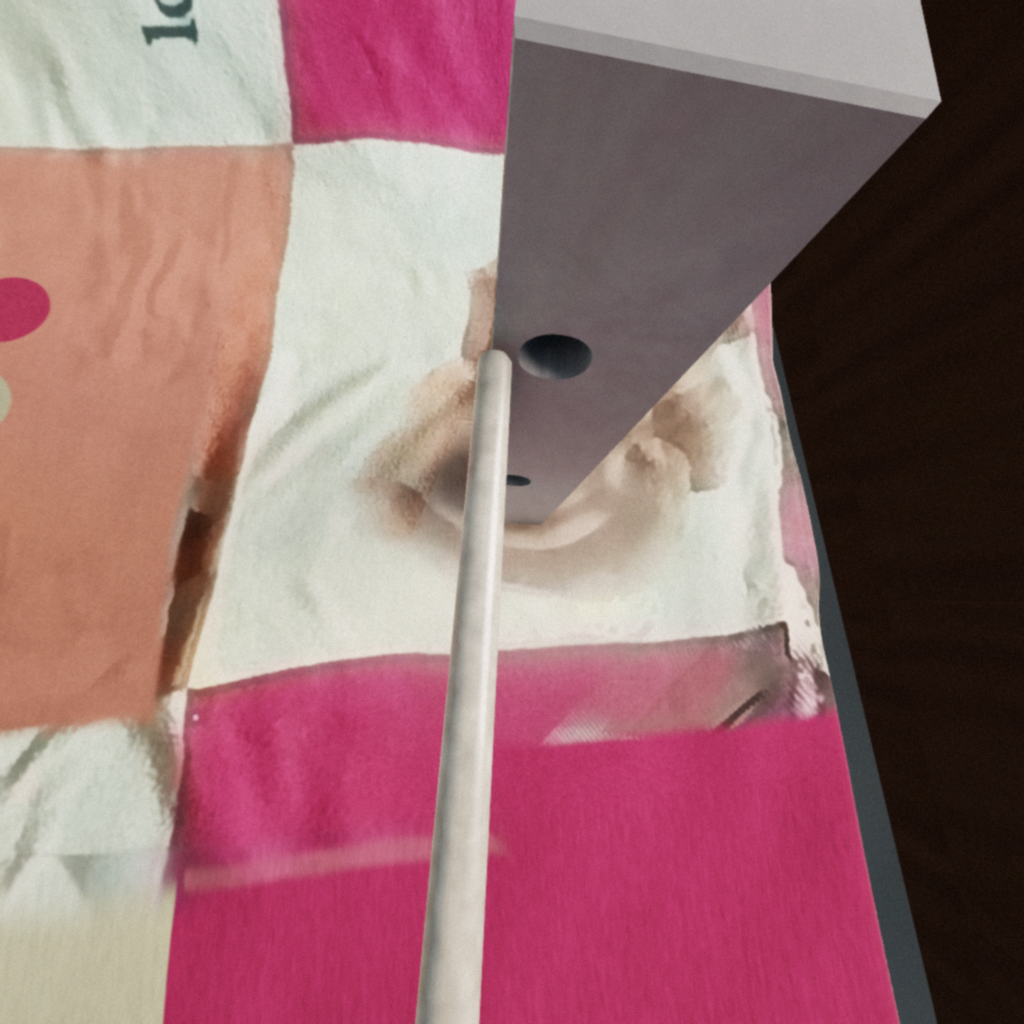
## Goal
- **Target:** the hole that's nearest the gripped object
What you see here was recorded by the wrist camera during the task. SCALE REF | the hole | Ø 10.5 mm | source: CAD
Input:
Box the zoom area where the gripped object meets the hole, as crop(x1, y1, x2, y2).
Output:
crop(290, 270, 650, 630)
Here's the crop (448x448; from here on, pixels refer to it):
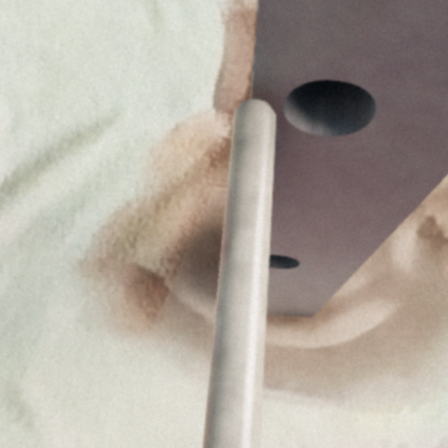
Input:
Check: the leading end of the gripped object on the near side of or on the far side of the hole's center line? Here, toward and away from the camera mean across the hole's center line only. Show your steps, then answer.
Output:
Leading end at [255, 108], hole at [329, 110]
Gap along the axis ≈ 2.1 mm
Pushed straight in, it lands at [257, 91]
Its miss has a component of 12.7 px to the near side
Scale that way ≈ 5.51 px/mm
Offset = 12.7 / 5.51 = 2.3 mm
Answer: near side
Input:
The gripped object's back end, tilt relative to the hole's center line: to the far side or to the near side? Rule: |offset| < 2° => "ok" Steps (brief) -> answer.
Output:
If it were straight, the gripped object would be seen about 56° from end-on
It's seen about 57° from end-on
Its back end leans 57 - 56 = 1° to the far side, so its leading end points to the near side
Answer: ok
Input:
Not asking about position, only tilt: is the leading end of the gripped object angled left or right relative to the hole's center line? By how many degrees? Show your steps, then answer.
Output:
Leading end at [255, 108]
30 mm back along its center line: [235, 386]
If it were straight, that would be at [226, 385]
The difference has a component of 9.3 px right
At about 10.37 px/mm, that's 9.3 / 10.37 = 0.9 mm
Its back end leans asin(0.9 / 30) = 2° that way, so its leading end points left
Answer: left, 2°
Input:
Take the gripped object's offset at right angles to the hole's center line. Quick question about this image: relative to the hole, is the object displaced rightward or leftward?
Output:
It's displaced leftward.
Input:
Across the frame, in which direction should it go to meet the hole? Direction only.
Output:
right
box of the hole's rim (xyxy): [283, 80, 375, 136]
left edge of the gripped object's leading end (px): [234, 107]
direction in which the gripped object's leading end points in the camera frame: [0.06, -0.98, 0.21]
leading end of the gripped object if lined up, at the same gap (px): [327, 127]
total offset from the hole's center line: 8.5 mm
